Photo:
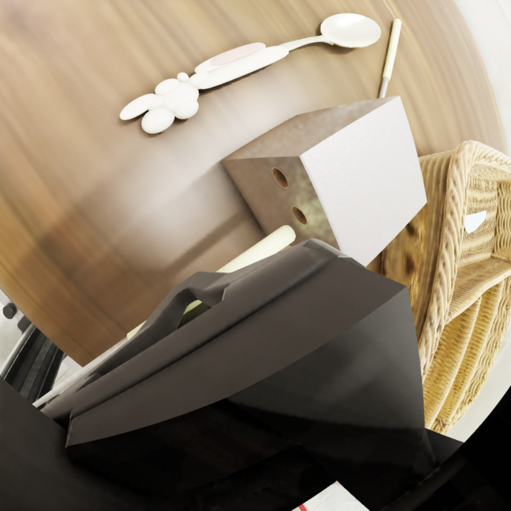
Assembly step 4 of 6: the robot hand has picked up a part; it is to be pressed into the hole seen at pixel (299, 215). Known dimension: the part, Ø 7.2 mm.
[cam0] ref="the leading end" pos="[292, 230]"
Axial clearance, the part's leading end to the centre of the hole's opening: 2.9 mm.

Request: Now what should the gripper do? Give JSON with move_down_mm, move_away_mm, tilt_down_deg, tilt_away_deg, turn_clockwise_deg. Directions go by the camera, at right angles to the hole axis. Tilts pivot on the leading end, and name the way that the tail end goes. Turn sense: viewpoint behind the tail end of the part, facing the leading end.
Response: {"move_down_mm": -2.8, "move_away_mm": -8.0, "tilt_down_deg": 4, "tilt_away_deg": -5, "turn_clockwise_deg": 0}
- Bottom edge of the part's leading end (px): [297, 237]
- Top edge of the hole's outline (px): [292, 207]
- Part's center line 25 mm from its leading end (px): [239, 266]
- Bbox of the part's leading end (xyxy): [287, 223, 297, 237]
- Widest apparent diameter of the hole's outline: 22 px
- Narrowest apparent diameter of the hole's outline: 8 px
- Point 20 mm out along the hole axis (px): [256, 248]
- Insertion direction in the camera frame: [0.78, -0.61, 0.16]
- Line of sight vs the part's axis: 77 degrees
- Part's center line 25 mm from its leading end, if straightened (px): [242, 270]
